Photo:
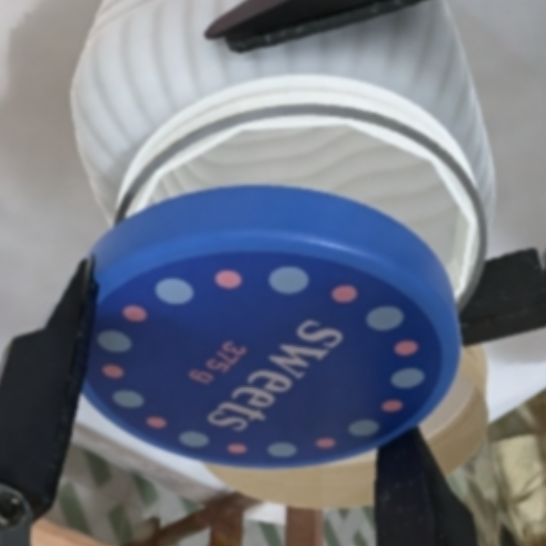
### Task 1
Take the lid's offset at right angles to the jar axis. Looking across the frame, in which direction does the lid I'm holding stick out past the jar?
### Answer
To the left.

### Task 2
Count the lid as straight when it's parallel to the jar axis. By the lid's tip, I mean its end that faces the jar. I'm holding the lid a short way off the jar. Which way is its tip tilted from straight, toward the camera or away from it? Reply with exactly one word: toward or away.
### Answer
toward

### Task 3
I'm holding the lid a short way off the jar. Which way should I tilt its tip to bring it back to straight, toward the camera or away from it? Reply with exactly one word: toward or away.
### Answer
away

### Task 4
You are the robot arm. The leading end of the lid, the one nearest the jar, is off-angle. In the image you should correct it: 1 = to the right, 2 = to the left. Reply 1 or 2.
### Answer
2

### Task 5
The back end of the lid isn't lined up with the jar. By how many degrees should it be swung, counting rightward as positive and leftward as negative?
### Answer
+2°

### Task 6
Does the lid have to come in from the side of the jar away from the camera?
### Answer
Yes

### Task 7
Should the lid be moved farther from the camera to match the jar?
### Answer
No

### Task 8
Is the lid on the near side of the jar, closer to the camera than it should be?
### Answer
No
